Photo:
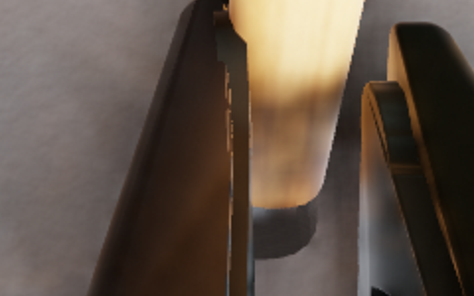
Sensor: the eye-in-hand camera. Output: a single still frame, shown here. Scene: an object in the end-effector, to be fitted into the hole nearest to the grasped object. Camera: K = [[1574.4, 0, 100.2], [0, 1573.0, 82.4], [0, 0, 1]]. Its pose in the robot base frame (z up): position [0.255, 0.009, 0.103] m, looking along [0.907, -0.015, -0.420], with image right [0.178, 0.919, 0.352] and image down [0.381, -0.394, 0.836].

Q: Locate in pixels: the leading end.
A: [274, 168]
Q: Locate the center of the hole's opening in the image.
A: [263, 207]
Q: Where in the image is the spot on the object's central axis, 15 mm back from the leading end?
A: [284, 90]
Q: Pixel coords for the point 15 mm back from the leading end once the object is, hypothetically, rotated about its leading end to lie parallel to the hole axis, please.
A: [261, 89]
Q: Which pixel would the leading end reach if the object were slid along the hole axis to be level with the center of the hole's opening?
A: [276, 180]
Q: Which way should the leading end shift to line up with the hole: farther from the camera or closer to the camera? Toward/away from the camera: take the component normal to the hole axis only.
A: closer
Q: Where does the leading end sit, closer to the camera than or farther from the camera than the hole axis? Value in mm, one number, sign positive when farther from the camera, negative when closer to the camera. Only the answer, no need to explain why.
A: 1.9
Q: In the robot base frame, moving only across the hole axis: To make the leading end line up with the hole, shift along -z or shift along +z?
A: +z
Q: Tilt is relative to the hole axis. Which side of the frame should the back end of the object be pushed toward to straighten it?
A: Left
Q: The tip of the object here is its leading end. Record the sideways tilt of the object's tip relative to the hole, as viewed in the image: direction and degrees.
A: Left, 5°
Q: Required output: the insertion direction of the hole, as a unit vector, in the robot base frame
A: [1.00, -0.02, 0.00]
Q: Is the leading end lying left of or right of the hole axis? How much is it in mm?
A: right, 1.4 mm
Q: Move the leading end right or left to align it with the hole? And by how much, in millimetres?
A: left, 1.4 mm
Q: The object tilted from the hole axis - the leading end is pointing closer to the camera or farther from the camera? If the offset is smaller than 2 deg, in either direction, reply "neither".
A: neither
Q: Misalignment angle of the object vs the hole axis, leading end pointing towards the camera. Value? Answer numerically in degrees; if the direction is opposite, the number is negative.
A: -1
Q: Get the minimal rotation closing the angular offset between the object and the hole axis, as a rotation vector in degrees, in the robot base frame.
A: [0, -2, 5]
